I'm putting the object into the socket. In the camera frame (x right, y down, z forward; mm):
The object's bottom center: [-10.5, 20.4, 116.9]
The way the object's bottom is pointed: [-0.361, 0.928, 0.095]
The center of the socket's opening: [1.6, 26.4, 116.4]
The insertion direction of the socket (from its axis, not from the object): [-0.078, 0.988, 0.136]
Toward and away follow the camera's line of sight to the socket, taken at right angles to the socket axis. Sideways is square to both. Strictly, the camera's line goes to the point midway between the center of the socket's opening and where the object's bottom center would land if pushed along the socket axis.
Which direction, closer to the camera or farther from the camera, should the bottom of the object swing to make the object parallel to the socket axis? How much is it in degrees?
2 degrees farther
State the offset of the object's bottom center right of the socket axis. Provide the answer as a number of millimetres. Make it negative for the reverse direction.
-12.5
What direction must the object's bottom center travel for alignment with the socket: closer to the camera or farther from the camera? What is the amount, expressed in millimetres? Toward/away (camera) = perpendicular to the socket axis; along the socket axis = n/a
1.4 mm closer
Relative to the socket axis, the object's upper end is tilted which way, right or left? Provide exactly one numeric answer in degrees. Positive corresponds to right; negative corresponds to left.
17
